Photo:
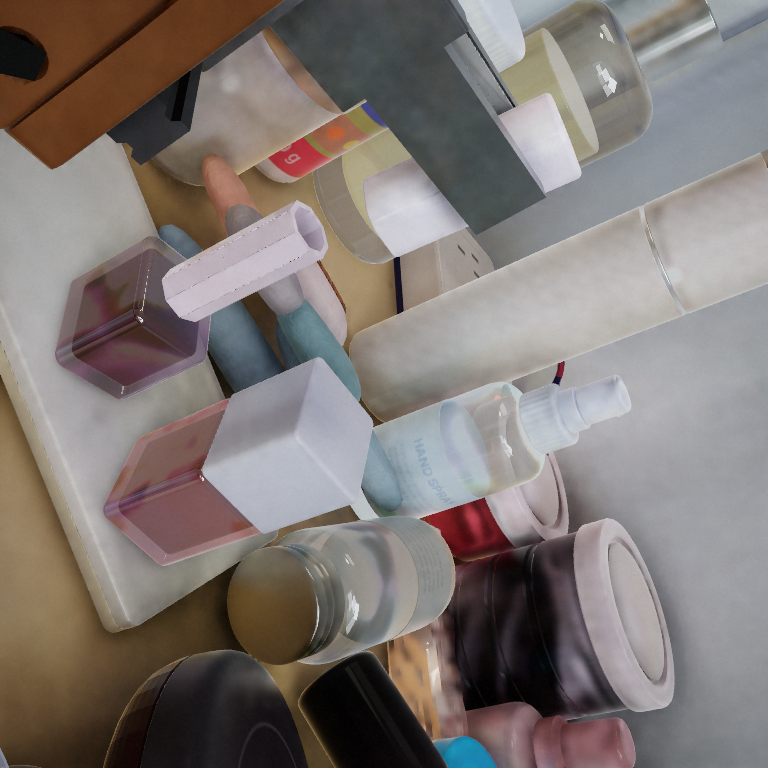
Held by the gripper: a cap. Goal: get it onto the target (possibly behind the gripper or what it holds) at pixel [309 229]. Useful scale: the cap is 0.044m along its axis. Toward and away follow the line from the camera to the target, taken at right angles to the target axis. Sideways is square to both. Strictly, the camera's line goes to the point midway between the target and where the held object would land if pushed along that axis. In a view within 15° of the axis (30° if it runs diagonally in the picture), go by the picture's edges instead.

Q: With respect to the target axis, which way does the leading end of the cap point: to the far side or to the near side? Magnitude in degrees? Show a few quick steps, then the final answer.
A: Leading end at (380, 218)
30 mm back along its center line: (505, 161)
If it were straight, that would be at (500, 157)
The difference has a component of 4.0 px to the far side
At about 1.08 px/mm, that's 4.0 / 1.08 = 3.7 mm
Its back end leans asin(3.7 / 30) = 7° that way, so its leading end points to the near side
=> Near side, 7 degrees
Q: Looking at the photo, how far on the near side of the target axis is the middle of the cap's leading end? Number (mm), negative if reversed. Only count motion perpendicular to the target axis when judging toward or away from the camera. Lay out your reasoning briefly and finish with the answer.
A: Leading end at (380, 218), target at (309, 229)
Gap along the axis ≈ 16.3 mm
Pushed straight on, it lands at (321, 248)
Its miss has a component of 1.4 px to the far side
Scale that way ≈ 1.9 px/mm
Offset = 1.4 / 1.9 = 0.7 mm
=> -0.7
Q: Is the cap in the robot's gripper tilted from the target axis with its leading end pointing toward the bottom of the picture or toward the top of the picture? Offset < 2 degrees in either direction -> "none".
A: Up
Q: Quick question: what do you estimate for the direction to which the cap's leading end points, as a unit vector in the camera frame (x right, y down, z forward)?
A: [-0.89, 0.34, 0.31]
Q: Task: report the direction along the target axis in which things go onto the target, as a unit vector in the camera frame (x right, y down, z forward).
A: [-0.83, 0.34, 0.43]
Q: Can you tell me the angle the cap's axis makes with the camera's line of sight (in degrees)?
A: 76 degrees
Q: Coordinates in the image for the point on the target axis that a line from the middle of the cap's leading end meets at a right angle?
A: (368, 198)
